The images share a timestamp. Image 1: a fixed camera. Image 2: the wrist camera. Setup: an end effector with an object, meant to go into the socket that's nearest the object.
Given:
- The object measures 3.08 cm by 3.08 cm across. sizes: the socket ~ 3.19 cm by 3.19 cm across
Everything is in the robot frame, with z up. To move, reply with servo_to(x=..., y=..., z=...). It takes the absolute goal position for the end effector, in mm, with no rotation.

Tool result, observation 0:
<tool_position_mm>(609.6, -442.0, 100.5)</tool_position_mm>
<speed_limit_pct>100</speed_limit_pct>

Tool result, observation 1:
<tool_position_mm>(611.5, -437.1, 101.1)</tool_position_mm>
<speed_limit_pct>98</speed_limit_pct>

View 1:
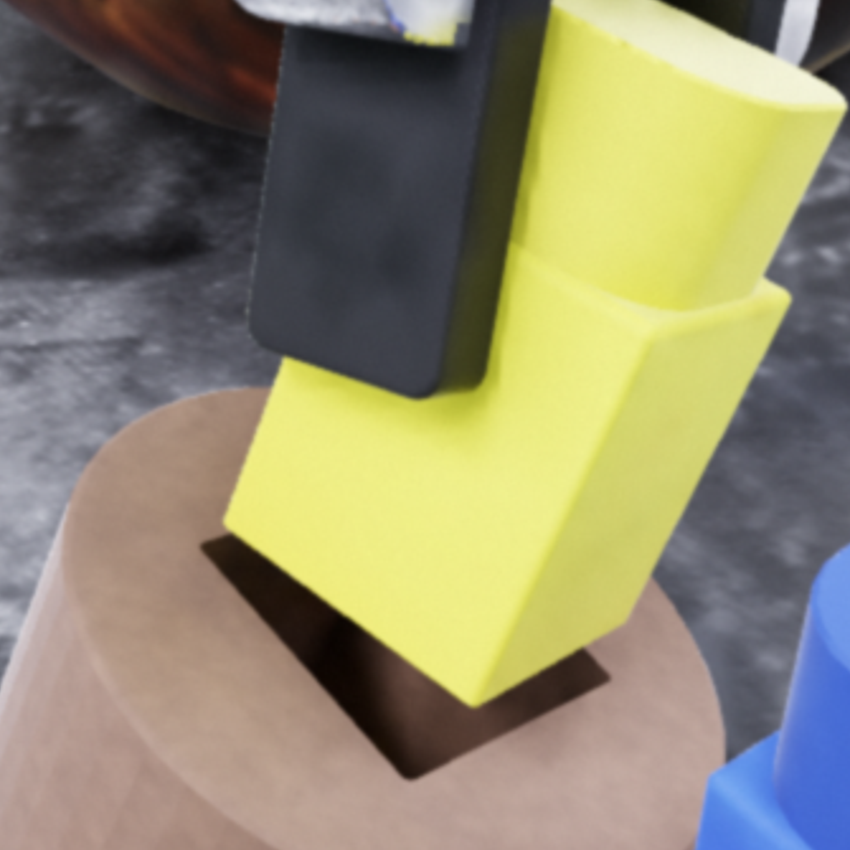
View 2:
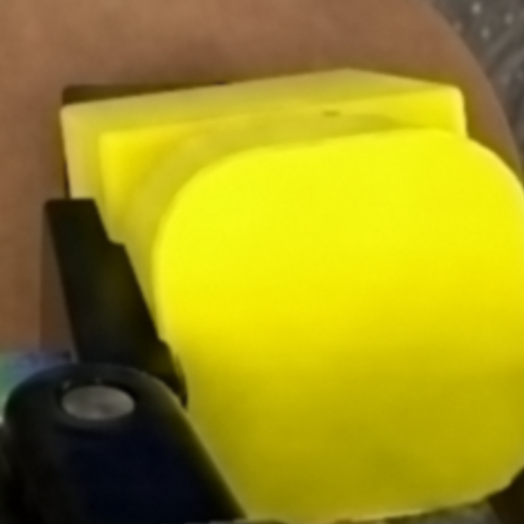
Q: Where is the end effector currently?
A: (611.5, -437.1, 101.1)
